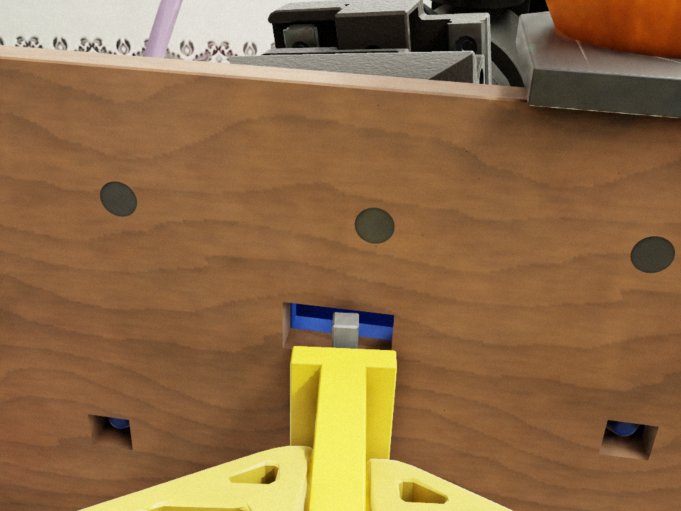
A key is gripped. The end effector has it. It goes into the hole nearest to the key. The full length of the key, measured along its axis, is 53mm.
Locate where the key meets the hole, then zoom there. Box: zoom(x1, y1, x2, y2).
zoom(220, 191, 540, 511)
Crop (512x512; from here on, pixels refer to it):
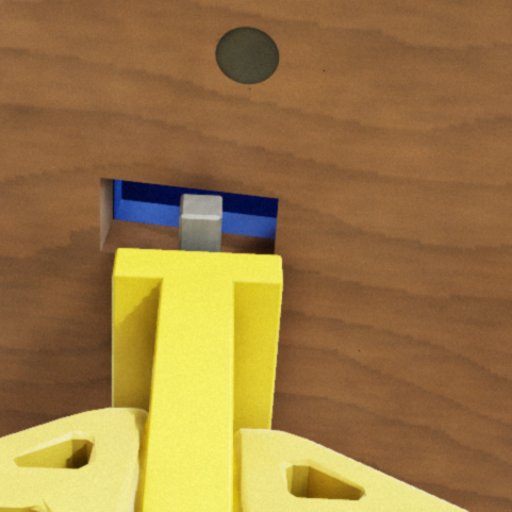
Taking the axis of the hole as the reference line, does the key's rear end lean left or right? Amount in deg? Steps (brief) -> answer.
Leading end at (198, 260)
30 mm back along its center line: (188, 488)
If it were straight, that would be at (140, 485)
The difference has a component of 46.4 px right
At about 12.73 px/mm, that's 46.4 / 12.73 = 3.6 mm
Its rear end leans asin(3.6 / 30) = 7° that way, so its leading end points left
So: right, 7°
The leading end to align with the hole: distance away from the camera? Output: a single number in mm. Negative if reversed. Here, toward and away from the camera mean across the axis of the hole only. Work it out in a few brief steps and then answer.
Leading end at (198, 260), hole at (187, 225)
Gap along the axis ≈ 3.6 mm
Pushed straight in, it lands at (204, 239)
Its miss has a component of 9.5 px away from the camera
Scale that way ≈ 7.98 px/mm
Offset = 9.5 / 7.98 = 1.2 mm
So: -1.2
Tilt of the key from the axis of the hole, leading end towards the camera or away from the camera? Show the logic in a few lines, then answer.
If it were straight, the key would be seen about 37° from end-on
It's seen about 36° from end-on
Its rear end leans 37 - 36 = 1° towards the camera, so its leading end points away from the camera
So: away
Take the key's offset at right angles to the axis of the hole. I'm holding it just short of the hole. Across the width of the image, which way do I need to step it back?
To the left.
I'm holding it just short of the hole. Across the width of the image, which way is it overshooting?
To the right.
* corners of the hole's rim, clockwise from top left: (101, 178), (277, 199), (271, 271), (101, 250)
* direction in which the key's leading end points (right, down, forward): [0.03, -0.49, 0.87]
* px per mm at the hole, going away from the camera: 8.0
